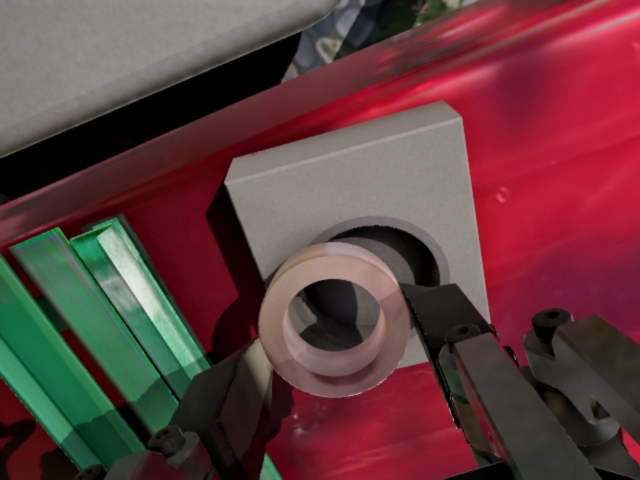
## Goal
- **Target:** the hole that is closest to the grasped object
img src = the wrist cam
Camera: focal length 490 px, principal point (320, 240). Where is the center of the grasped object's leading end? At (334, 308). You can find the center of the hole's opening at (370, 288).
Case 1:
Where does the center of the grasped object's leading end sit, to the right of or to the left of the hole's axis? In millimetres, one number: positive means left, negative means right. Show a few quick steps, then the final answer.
Leading end at (334, 308), hole at (370, 288)
Gap along the axis ≈ 9.5 mm
Pushed straight in, it lands at (332, 291)
Its miss has a component of 38.0 px left
Scale that way ≈ 3.07 px/mm
Offset = 38.0 / 3.07 = 12.4 mm
Final answer: 12.4
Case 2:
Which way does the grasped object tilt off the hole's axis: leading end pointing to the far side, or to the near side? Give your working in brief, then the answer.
If it were straight, the grasped object would be seen about 36° from end-on
It's seen about 19° from end-on
Its back end leans 36 - 19 = 17° to the near side, so its leading end points to the far side
Final answer: far side
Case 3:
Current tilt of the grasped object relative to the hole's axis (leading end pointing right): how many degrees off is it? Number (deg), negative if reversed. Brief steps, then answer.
Leading end at (334, 308)
10 mm back along its center line: (334, 319)
If it were straight, that would be at (336, 328)
The difference has a component of 0.6 px left
At about 3.45 px/mm, that's 0.6 / 3.45 = 0.2 mm
Its back end leans asin(0.2 / 10) = 1° that way, so its leading end points right
Final answer: 1
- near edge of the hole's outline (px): (361, 226)
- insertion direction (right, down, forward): [-0.03, -0.47, 0.88]
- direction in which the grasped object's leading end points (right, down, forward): [0.03, -0.20, 0.98]
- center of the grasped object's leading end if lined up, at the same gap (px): (374, 305)
